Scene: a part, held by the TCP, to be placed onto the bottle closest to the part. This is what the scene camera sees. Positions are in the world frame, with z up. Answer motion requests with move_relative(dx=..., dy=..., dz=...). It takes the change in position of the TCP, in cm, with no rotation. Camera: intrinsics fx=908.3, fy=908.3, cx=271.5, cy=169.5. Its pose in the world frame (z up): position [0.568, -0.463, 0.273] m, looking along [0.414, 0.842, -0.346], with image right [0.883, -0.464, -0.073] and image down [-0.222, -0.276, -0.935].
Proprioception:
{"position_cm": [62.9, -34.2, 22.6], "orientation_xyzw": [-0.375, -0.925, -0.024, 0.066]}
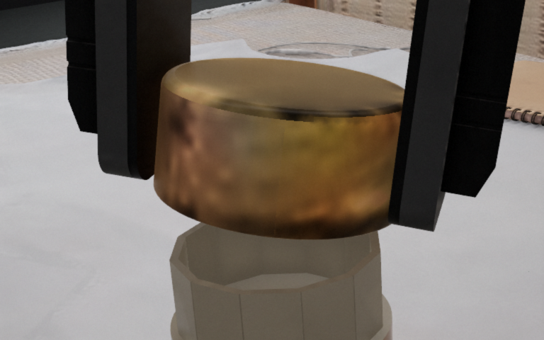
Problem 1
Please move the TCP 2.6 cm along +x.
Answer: move_relative(dx=2.6, dy=0.0, dz=0.0)
